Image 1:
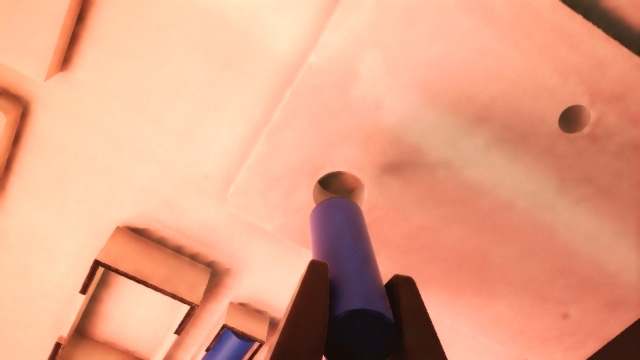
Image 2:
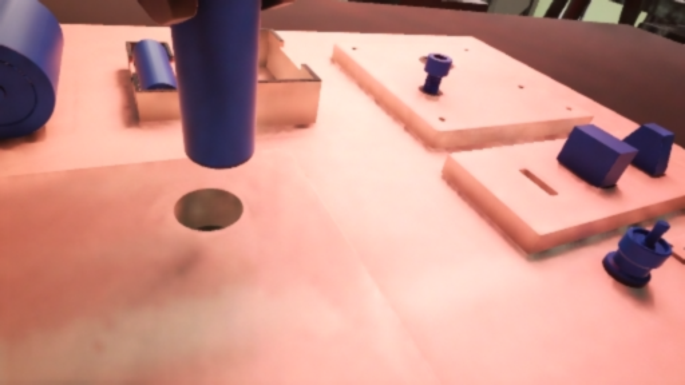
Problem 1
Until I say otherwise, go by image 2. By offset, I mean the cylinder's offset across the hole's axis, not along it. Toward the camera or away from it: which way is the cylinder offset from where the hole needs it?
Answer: Toward

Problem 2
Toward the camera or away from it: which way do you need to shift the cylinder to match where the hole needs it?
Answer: Away

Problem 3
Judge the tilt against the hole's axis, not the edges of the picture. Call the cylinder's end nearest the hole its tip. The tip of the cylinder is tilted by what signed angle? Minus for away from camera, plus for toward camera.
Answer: -8°

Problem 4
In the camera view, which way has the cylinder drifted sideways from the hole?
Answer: To the right
